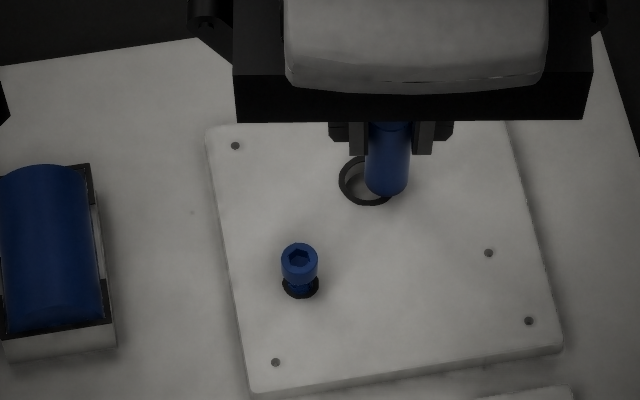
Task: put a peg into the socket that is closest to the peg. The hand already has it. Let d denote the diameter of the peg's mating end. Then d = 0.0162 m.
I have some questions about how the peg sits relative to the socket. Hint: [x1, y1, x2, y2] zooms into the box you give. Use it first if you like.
[320, 100, 470, 250]
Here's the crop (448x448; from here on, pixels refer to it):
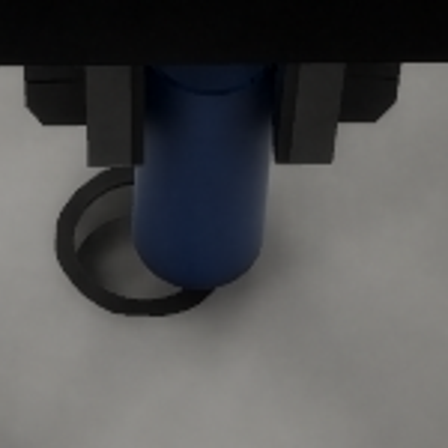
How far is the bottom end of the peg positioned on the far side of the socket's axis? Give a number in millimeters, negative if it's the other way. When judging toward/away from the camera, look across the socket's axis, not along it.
-0.2
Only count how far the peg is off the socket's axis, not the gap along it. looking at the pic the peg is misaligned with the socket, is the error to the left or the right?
to the right
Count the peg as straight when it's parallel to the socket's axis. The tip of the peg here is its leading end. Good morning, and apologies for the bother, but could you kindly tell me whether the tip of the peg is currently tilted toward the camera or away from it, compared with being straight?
Away
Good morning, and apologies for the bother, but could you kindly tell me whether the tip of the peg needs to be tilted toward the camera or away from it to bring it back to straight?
Toward
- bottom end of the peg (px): (198, 232)
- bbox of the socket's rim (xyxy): [74, 180, 213, 298]
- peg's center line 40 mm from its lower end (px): (208, 76)
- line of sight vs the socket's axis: 31°
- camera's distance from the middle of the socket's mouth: 70.0 cm
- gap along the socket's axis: 2.7 mm
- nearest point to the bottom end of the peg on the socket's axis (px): (143, 228)
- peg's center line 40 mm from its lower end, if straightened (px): (208, 55)
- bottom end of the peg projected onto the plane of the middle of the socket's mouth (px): (197, 243)
